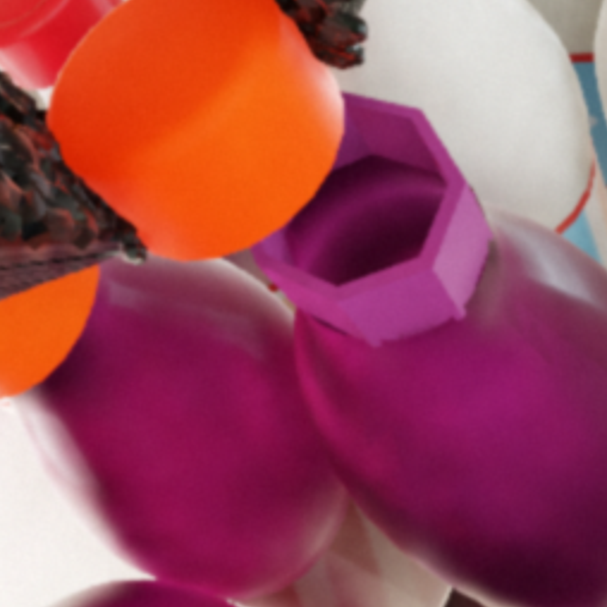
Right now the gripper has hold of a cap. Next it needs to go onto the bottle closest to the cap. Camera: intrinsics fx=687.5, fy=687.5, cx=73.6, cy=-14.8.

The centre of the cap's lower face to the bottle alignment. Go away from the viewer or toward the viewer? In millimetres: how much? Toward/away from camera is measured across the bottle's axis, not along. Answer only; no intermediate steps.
toward, 10 mm

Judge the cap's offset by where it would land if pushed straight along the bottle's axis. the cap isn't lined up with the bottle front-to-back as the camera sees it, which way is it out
back, away from the camera

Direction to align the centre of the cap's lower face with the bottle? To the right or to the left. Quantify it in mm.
right, 8 mm

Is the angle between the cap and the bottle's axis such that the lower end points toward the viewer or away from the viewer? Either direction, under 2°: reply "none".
toward

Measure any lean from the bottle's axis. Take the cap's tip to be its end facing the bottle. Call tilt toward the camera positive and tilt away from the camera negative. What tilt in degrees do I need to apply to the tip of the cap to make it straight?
-8°
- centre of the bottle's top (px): (339, 185)
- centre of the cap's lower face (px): (218, 141)
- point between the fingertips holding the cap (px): (194, 117)
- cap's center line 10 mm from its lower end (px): (173, 87)
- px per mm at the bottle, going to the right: 9.2
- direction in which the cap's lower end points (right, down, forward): [0.59, 0.69, 0.41]
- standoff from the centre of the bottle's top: 6 mm
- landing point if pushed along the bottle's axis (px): (240, 167)
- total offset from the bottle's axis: 12 mm
